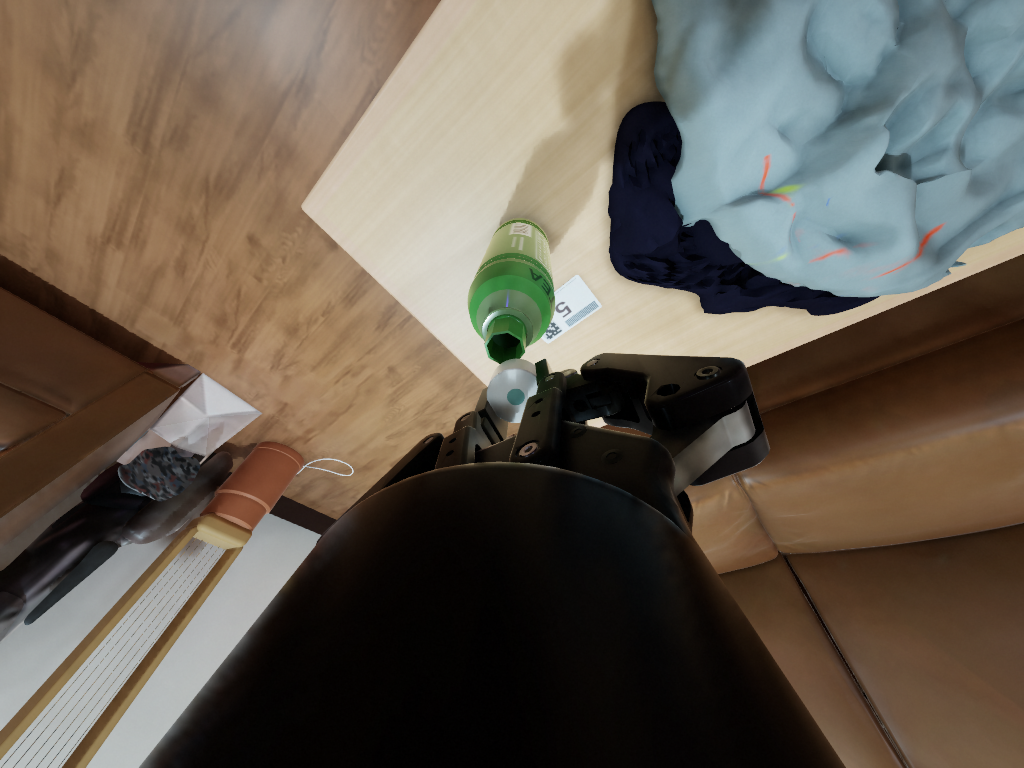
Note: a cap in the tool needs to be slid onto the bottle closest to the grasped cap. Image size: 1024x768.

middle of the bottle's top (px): (504, 348)
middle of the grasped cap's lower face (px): (517, 383)
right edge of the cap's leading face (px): (543, 386)
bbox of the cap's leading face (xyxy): [491, 358, 543, 407]
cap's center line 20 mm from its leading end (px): (515, 396)
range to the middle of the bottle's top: 17.7 cm
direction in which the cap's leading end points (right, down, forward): [0.05, -0.33, 0.94]
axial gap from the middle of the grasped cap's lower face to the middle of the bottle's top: 18.0 mm
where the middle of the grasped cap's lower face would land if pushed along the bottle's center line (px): (518, 365)
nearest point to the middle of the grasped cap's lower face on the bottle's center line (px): (502, 366)
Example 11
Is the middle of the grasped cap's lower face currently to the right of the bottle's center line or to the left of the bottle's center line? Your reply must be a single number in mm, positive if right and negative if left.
9.5
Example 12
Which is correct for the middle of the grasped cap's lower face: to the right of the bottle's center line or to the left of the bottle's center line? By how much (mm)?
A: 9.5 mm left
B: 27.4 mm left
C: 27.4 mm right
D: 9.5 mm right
D
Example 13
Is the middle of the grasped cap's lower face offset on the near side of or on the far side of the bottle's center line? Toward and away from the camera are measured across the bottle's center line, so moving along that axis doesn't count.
far side
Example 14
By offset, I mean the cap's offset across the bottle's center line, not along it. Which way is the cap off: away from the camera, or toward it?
away
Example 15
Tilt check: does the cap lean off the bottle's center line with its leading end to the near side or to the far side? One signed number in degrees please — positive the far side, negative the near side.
20
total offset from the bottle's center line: 14.4 mm
